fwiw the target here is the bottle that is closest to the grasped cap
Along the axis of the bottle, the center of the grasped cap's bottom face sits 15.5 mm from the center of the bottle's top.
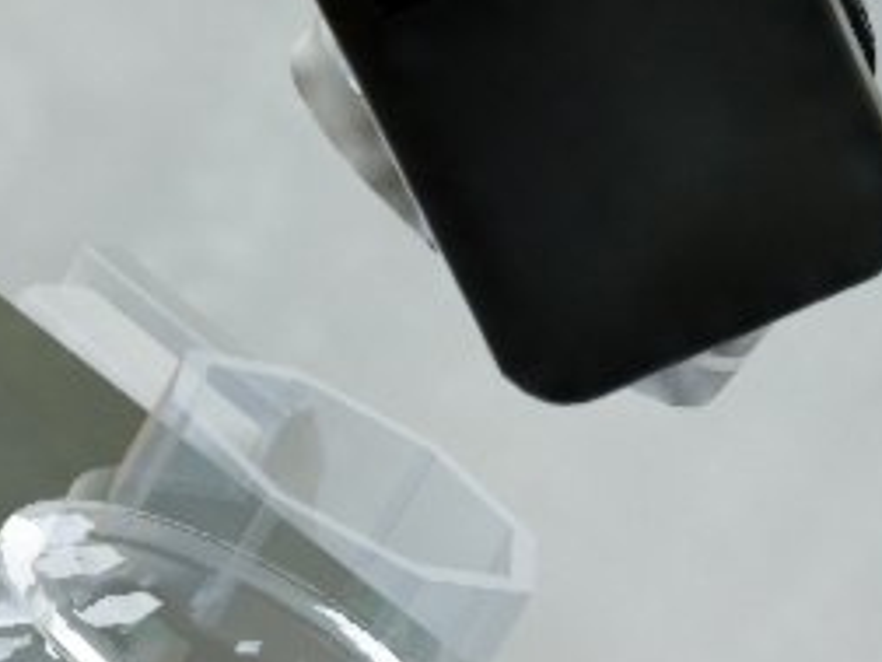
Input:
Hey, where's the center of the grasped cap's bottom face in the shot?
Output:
(502, 226)

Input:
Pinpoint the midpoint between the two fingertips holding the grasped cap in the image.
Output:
(717, 233)

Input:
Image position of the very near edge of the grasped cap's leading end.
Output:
(469, 283)

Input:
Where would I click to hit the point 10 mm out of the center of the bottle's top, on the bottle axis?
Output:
(452, 314)

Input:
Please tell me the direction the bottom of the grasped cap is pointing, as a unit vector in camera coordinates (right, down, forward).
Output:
[-0.65, 0.73, 0.24]

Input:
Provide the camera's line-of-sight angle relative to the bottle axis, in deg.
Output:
72°

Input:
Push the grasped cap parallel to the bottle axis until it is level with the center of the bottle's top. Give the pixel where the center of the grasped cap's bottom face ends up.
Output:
(358, 470)

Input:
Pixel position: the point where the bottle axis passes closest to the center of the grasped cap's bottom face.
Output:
(504, 226)

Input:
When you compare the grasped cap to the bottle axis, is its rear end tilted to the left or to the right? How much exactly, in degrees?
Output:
Right, 9°

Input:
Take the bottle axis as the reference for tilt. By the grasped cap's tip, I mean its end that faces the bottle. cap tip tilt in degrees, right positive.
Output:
-9

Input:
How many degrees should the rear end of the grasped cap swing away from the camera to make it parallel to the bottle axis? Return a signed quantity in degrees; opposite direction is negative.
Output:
-1
